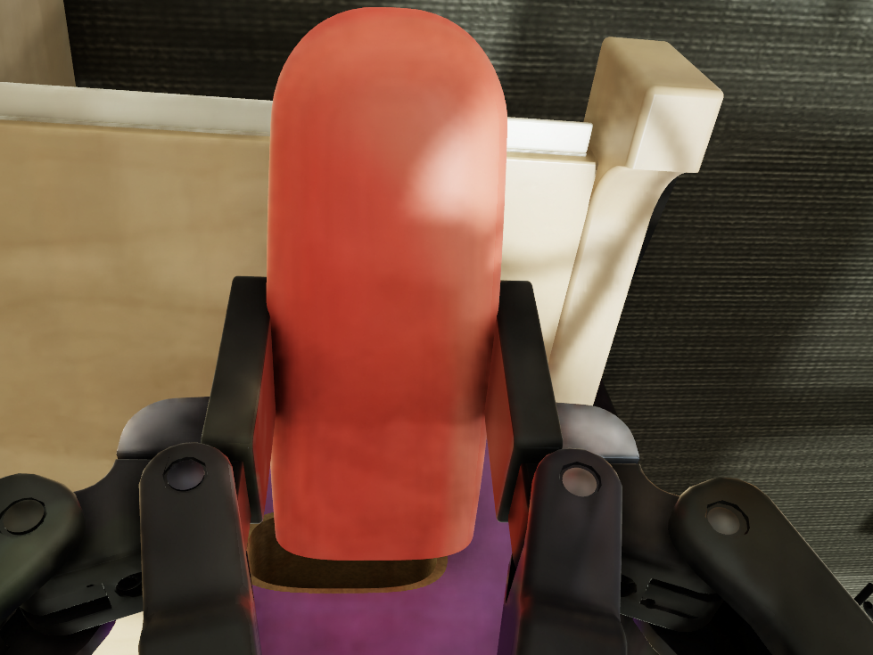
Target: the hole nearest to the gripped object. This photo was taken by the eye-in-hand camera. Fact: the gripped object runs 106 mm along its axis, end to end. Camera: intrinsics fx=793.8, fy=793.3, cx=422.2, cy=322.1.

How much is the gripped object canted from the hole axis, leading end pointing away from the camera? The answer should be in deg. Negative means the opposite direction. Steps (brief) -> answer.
Leading end at [375, 523]
50 mm back along its center line: [381, 340]
If it were straight, that would be at [388, 338]
The difference has a component of 2.5 px nearer to the camera
At about 3.43 px/mm, that's 2.5 / 3.43 = 0.7 mm
Its tail end leans asin(0.7 / 50) = 1° that way, so its leading end points further from the camera
Answer: +1
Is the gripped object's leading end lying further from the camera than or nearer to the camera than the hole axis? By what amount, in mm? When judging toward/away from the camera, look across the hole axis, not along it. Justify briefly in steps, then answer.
Leading end at [375, 523], hole at [342, 548]
Gap along the axis ≈ 15.8 mm
Pushed straight in, it lands at [372, 569]
Its miss has a component of 19.3 px nearer to the camera
Scale that way ≈ 3.64 px/mm
Offset = 19.3 / 3.64 = 5.3 mm
Answer: Nearer, 5.3 mm
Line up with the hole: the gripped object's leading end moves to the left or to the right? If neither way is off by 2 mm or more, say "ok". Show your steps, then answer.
Leading end at [375, 523], hole at [342, 548]
Gap along the axis ≈ 15.8 mm
Pushed straight in, it lands at [372, 569]
Its miss has a component of 30.2 px to the right
Scale that way ≈ 4.39 px/mm
Offset = 30.2 / 4.39 = 6.9 mm
Answer: Left
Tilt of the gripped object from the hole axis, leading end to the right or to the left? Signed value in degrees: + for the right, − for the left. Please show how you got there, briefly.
Leading end at [375, 523]
50 mm back along its center line: [381, 340]
If it were straight, that would be at [388, 338]
The difference has a component of 6.2 px to the left
At about 5.65 px/mm, that's 6.2 / 5.65 = 1.1 mm
Its tail end leans asin(1.1 / 50) = 1° that way, so its leading end points to the right
Answer: +1
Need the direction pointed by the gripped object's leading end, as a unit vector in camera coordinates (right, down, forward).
[-0.06, 0.80, 0.60]
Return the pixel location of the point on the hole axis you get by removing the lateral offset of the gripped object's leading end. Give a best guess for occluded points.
[344, 503]
